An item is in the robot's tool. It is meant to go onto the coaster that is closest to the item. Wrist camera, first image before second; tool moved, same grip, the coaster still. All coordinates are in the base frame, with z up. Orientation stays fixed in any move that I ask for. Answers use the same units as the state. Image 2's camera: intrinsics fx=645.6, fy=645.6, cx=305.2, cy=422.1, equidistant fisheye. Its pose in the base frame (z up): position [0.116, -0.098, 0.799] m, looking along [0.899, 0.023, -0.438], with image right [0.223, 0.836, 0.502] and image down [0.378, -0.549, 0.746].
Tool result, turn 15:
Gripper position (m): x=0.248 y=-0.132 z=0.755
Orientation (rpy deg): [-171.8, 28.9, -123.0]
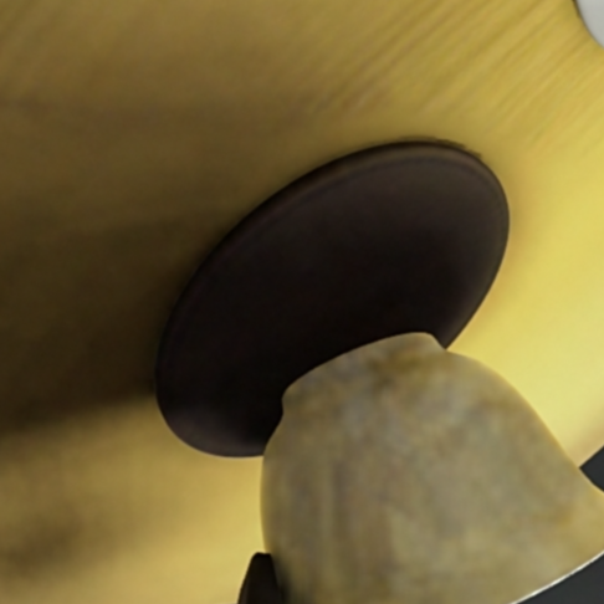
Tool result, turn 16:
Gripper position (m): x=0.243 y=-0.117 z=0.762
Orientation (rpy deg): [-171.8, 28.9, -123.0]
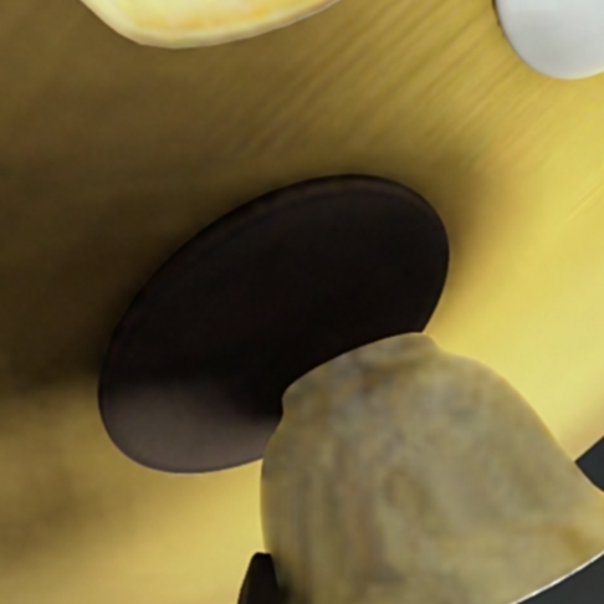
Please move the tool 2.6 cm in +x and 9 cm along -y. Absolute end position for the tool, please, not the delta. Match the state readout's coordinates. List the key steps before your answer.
Now at x=0.243 y=-0.117 z=0.762
Move by x=0.026 y=-0.090 z=0.000
x: 0.243 + 0.026 = 0.269
y: -0.117 - 0.090 = -0.207
z: 0.762 + 0.000 = 0.762
Answer: x=0.269 y=-0.207 z=0.762
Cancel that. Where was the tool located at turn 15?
x=0.248 y=-0.132 z=0.755
